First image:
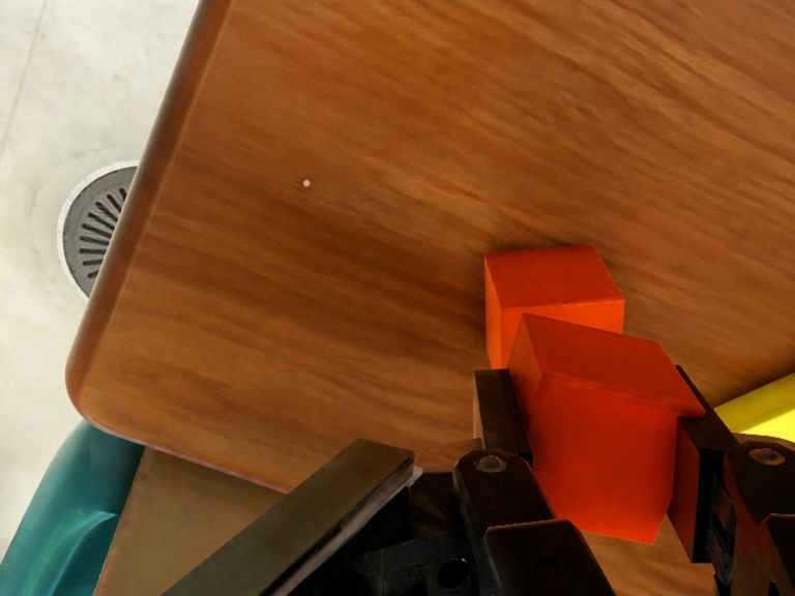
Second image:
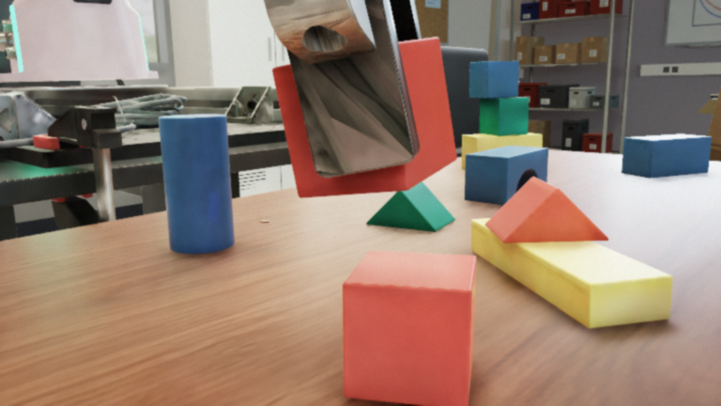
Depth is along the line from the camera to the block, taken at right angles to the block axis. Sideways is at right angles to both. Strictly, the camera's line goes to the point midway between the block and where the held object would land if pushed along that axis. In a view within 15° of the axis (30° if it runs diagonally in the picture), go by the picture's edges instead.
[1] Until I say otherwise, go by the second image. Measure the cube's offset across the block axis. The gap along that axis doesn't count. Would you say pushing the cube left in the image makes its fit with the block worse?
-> Yes
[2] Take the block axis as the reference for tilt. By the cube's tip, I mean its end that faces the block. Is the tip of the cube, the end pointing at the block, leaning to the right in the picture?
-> Yes
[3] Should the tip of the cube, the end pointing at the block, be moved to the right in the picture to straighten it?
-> No
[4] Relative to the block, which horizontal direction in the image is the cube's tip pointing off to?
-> Right
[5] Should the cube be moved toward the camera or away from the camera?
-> away from the camera
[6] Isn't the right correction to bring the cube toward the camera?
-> No
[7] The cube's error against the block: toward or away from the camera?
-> Toward
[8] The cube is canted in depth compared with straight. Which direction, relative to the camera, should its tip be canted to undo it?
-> Toward the camera
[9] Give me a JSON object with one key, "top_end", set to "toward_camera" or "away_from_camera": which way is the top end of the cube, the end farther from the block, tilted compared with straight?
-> {"top_end": "toward_camera"}
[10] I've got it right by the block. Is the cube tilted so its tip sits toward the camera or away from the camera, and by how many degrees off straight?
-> Tip away from the camera, 1.7°
